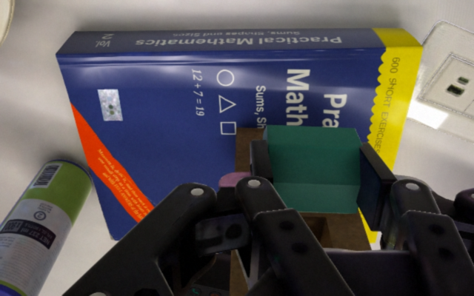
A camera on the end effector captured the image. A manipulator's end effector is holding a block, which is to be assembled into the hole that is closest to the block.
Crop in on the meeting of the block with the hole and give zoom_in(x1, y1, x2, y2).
zoom_in(200, 76, 420, 296)
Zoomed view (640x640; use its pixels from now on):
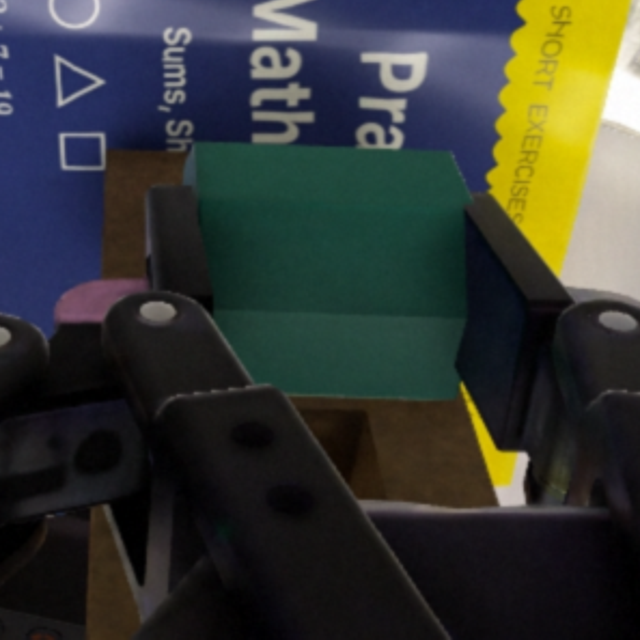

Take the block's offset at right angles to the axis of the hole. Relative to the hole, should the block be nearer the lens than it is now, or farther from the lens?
Nearer

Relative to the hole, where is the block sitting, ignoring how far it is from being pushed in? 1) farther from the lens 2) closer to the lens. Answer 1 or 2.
1

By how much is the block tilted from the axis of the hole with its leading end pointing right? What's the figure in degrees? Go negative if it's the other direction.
-1

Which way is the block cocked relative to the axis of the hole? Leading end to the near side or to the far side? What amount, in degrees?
Near side, 1°

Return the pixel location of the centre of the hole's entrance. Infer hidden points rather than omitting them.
[264, 491]

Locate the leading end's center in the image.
[296, 362]

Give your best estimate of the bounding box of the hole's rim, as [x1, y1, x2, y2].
[142, 403, 408, 595]

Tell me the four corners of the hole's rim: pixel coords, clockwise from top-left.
[142, 403], [366, 410], [408, 595], [143, 586]

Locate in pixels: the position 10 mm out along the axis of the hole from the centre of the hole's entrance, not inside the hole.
[270, 451]

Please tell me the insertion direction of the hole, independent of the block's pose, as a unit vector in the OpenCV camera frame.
[-0.02, 0.81, 0.59]

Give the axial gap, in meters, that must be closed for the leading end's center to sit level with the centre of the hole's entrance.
0.0222 m

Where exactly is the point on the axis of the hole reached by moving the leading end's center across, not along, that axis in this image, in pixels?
[279, 399]

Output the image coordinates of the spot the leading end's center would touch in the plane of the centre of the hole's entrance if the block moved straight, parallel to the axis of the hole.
[281, 453]
